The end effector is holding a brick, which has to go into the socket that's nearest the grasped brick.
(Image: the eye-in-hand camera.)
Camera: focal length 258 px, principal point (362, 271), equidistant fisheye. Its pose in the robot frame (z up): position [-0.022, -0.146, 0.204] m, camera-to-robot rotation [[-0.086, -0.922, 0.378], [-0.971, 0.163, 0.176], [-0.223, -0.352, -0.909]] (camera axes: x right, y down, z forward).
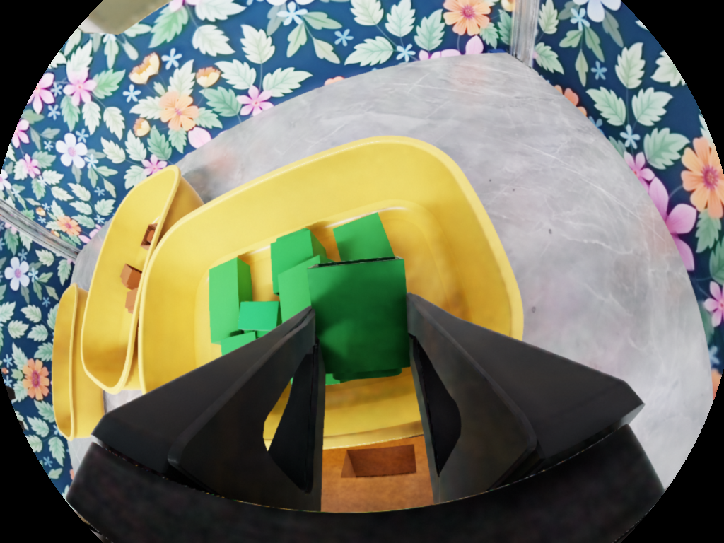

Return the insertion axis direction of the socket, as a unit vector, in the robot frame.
[-0.87, 0.00, -0.50]
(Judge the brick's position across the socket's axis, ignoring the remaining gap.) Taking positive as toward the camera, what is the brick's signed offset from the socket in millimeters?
+3.2 mm
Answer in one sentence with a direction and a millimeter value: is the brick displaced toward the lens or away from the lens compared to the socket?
It is displaced 3.2 mm toward the lens.
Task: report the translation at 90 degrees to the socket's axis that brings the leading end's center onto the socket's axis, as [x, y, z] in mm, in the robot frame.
[1.0, 4.7, -1.8]
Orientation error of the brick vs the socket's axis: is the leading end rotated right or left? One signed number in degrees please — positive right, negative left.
-5
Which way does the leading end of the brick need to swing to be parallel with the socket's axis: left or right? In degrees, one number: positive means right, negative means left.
5
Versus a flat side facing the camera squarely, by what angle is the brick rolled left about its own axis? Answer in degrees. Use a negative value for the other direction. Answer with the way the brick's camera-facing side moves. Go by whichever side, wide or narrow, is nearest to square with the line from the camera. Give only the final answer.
3
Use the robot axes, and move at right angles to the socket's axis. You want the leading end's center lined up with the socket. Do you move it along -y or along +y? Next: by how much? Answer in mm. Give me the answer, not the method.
4.7 mm +y
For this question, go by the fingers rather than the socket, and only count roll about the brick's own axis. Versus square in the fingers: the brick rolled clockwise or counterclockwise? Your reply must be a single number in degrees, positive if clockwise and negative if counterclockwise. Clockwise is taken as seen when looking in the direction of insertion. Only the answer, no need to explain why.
0
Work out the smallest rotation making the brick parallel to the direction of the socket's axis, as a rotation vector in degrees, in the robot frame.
[-2, -1, 4]
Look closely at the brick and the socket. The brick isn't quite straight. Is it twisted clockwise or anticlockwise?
anticlockwise
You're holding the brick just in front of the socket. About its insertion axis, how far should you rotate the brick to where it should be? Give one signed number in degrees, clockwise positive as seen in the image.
+5°
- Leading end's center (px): (367, 372)
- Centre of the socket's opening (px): (378, 461)
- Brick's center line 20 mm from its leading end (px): (362, 324)
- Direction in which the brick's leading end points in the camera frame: [0.10, 0.99, 0.12]
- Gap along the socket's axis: 57.2 mm
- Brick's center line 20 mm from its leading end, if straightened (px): (357, 325)
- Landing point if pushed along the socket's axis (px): (387, 464)
